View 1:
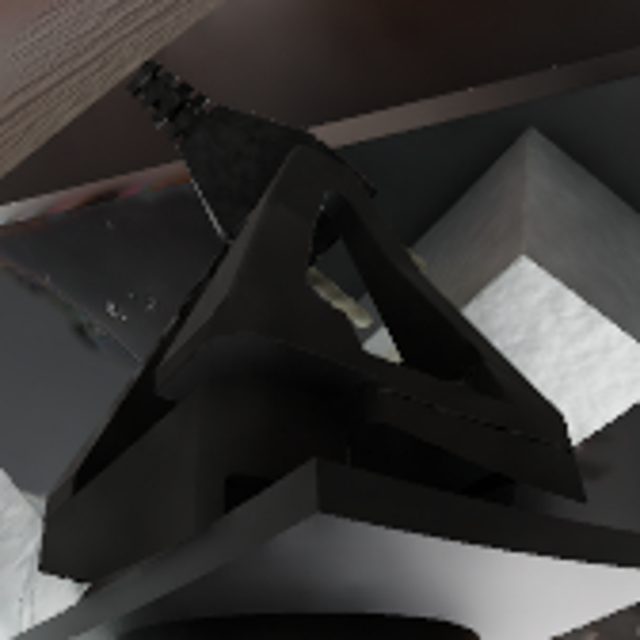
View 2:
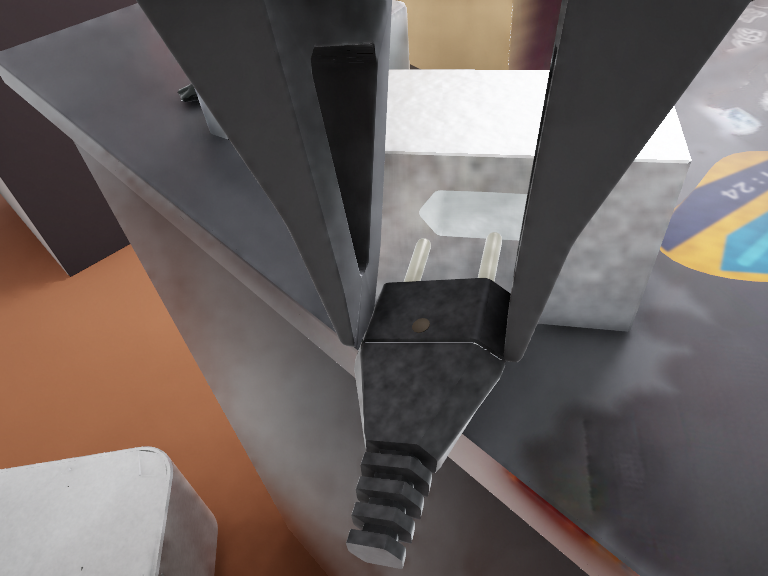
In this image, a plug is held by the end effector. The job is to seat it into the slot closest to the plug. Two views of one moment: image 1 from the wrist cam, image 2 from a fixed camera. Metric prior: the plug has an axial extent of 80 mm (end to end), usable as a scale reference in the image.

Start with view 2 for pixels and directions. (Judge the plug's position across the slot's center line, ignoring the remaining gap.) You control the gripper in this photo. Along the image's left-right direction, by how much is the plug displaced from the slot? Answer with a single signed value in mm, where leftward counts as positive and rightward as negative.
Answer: +6.1 mm
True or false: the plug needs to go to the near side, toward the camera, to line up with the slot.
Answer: True
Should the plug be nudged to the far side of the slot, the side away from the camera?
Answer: No
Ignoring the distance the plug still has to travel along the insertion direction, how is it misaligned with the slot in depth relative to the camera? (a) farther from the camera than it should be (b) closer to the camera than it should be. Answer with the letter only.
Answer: a
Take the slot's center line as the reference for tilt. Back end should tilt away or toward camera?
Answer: toward
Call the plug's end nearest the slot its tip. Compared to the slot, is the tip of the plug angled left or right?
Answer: Right.
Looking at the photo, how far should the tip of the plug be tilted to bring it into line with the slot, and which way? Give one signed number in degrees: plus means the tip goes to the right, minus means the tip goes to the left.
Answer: -4°
